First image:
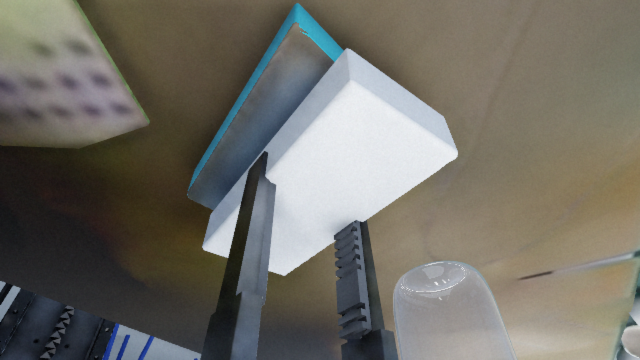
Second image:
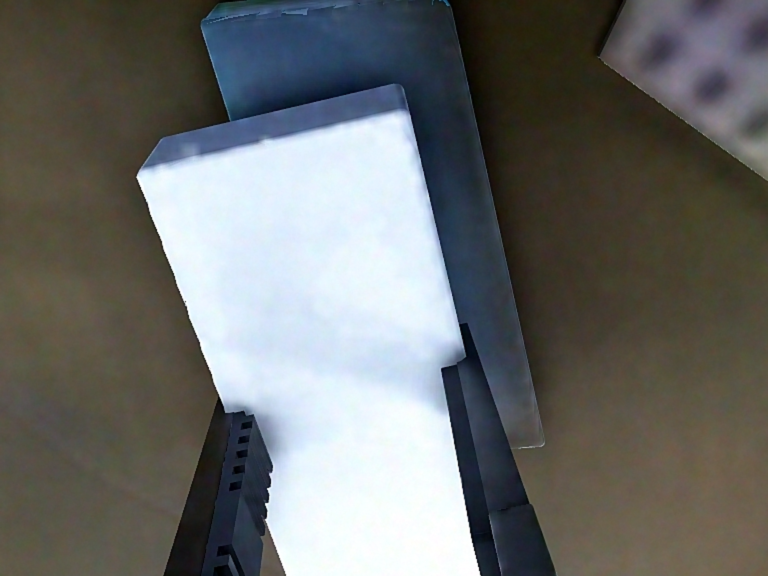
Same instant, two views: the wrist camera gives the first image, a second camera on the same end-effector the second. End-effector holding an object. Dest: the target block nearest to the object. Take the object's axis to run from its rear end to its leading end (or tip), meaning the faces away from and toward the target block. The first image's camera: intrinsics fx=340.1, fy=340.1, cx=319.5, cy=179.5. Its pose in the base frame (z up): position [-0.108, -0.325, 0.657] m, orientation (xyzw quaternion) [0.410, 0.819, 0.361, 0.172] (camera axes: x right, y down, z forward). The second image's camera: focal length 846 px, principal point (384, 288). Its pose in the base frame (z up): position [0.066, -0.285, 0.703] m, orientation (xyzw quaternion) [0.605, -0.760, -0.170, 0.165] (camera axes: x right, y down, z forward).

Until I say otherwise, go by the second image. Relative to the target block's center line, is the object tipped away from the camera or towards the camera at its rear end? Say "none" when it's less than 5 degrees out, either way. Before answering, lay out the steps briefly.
If it were straight, the object would be seen about 32° from end-on
It's seen about 31° from end-on
Its rear end leans 32 - 31 = 1° towards the camera, so its leading end points away from the camera
So: none

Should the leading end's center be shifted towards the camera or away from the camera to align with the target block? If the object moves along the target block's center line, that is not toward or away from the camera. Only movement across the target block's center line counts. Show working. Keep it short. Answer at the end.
The second image: leading end at (350, 360), target block at (393, 263)
The first image: leading end at (309, 174), target block at (270, 158)
Let g be the gap along the axis, d the offset away from the second image's camera, and s the offset to the right in the second image
s ≈ -10.2 mm
In the second image it looks 18.2 mm out along the axis: 0.44 g + 0.9 d + 0.06 s = 18.2
In the first image it looks 4.7 mm out along the axis: 0.7 g - 0.58 d - 0.42 s = 4.7
Solving: g = 12.7 mm, d = 14.7 mm
So: towards
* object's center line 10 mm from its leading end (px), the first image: (309, 193)
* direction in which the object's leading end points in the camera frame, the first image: [-0.01, -0.75, 0.67]
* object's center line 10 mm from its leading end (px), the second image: (350, 387)
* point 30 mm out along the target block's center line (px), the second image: (403, 337)
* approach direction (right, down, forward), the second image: [-0.04, -0.46, 0.89]
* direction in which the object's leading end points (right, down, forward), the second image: [-0.04, -0.44, 0.90]
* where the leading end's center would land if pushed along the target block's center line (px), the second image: (349, 327)
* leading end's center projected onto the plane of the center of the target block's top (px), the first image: (309, 153)
